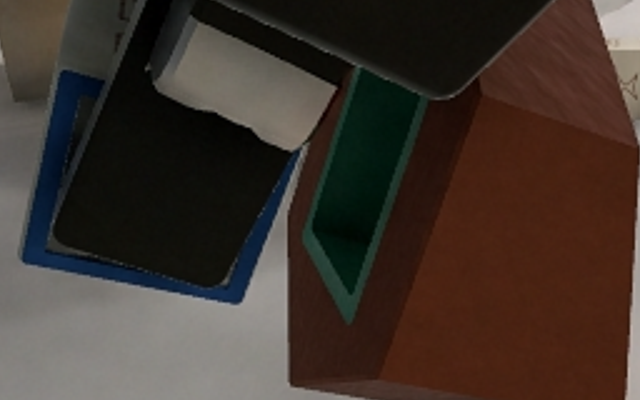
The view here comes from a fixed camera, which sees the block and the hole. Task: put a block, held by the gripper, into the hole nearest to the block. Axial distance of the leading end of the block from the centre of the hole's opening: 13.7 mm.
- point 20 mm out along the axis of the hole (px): [230, 132]
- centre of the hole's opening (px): [359, 168]

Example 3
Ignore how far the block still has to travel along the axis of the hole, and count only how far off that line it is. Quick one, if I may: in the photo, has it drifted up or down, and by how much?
Down, 3.4 mm

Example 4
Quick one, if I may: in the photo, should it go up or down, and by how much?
Up, 3.4 mm
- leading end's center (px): [268, 167]
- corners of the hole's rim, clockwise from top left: [365, 53], [422, 92], [351, 298], [310, 227]

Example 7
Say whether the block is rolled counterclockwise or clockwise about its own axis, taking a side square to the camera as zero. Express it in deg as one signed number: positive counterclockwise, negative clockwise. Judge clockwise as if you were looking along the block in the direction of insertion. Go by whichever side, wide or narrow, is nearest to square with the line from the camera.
-31
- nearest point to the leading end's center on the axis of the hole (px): [272, 144]
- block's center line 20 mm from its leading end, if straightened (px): [127, 128]
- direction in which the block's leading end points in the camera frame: [0.89, 0.18, 0.43]
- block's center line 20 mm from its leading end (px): [127, 129]

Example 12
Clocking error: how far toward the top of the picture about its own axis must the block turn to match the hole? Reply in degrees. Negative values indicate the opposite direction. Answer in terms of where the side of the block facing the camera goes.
+18

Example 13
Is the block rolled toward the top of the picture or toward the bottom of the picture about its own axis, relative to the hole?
down
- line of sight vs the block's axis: 78 degrees
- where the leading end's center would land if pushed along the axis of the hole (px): [355, 190]
